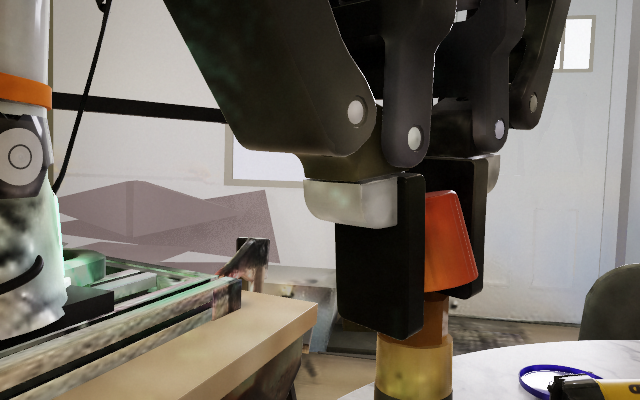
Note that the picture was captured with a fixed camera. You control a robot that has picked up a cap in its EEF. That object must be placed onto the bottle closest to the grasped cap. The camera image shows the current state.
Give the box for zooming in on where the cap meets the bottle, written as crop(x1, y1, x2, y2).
crop(350, 220, 530, 400)
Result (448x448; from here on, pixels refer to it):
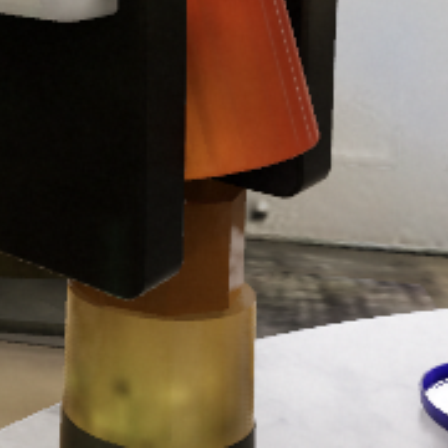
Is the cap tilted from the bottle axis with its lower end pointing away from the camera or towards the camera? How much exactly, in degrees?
0°
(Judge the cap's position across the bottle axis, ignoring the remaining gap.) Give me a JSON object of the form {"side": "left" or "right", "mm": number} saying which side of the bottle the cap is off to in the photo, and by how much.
{"side": "right", "mm": 4.1}
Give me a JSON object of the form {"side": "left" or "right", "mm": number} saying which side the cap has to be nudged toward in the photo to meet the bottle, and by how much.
{"side": "left", "mm": 4.1}
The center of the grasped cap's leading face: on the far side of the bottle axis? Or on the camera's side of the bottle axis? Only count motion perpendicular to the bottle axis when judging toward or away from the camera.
camera's side
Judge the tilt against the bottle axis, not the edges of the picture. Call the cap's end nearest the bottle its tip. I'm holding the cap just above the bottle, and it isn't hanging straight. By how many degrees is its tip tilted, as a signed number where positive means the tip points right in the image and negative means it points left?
11°
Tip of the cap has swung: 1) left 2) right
2
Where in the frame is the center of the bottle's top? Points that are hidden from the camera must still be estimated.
(158, 183)
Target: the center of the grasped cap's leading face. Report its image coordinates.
(198, 152)
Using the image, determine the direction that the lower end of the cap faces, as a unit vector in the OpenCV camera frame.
[0.17, 0.99, 0.02]
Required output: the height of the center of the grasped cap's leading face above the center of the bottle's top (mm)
6.4
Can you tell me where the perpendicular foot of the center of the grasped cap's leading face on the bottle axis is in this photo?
(160, 125)
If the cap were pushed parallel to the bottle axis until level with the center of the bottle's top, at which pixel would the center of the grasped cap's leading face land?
(196, 215)
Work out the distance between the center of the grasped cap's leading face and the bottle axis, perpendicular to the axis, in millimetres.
12.8
